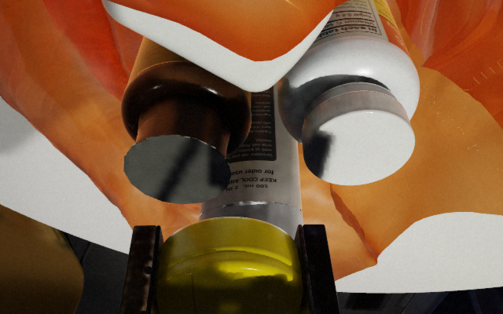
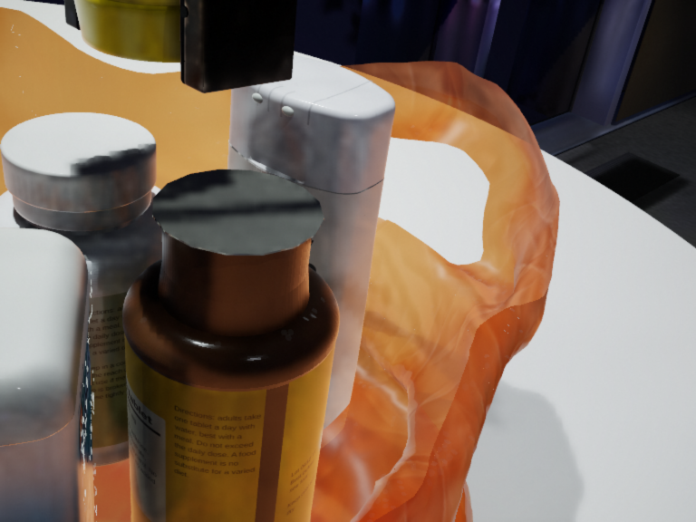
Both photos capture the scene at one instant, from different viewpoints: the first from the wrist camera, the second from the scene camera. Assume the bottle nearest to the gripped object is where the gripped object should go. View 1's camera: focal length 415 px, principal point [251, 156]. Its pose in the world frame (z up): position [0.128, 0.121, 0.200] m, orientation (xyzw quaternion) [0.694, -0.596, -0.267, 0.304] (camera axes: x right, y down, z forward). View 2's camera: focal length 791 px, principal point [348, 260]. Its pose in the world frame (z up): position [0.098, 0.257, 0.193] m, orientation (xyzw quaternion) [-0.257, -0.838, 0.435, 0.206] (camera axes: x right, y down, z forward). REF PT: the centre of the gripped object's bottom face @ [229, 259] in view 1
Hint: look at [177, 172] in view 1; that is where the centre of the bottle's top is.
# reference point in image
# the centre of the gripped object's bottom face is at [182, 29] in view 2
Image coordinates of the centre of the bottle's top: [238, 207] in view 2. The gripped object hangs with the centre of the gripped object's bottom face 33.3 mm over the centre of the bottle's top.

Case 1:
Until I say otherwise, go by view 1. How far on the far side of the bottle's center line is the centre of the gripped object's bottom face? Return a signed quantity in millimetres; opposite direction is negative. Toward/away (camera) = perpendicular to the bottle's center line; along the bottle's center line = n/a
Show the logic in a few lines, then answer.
View 1: leading end at [229, 259], bottle at [177, 172]
View 2: leading end at [182, 29], bottle at [238, 207]
Let g be the gap along the axis, d the offset away from view 1's camera, and s the offset to the right in view 1
s ≈ 19.0 mm
In view 1 it looks 22.4 mm out along the axis: 0.77 g + 0.63 d - 0.05 s = 22.4
In view 2 it looks -13.5 mm across the axis (right is positive): 0.84 d - 0.54 s = -13.5
Solving: g = 33.5 mm, d = -3.9 mm
Answer: -3.9
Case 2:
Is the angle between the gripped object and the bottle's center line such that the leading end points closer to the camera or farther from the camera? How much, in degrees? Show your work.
Leading end at [229, 259]
10 mm back along its center line: [229, 291]
If it were straight, that would be at [227, 292]
The difference has a component of 1.2 px closer to the camera
At about 1.61 px/mm, that's 1.2 / 1.61 = 0.7 mm
Its tail end leans asin(0.7 / 10) = 4° that way, so its leading end points farther from the camera
Answer: 4° farther
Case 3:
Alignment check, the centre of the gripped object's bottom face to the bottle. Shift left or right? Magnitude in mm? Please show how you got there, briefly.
Leading end at [229, 259], bottle at [177, 172]
Gap along the axis ≈ 33.3 mm
Pushed straight on, it lands at [233, 171]
Its miss has a component of 55.6 px right
Scale that way ≈ 2.93 px/mm
Offset = 55.6 / 2.93 = 19.0 mm
Answer: 19.0 mm left
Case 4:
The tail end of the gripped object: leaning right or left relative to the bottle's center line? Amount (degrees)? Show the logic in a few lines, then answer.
Leading end at [229, 259]
10 mm back along its center line: [229, 291]
If it were straight, that would be at [227, 292]
The difference has a component of 1.7 px right
At about 3.67 px/mm, that's 1.7 / 3.67 = 0.5 mm
Its tail end leans asin(0.5 / 10) = 3° that way, so its leading end points left
Answer: 3° right
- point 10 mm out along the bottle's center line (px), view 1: [173, 196]
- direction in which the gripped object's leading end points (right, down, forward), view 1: [-0.05, -0.69, 0.72]
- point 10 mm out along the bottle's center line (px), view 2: [241, 166]
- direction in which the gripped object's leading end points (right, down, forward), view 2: [-0.03, 0.83, 0.55]
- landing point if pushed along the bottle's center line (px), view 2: [181, 174]
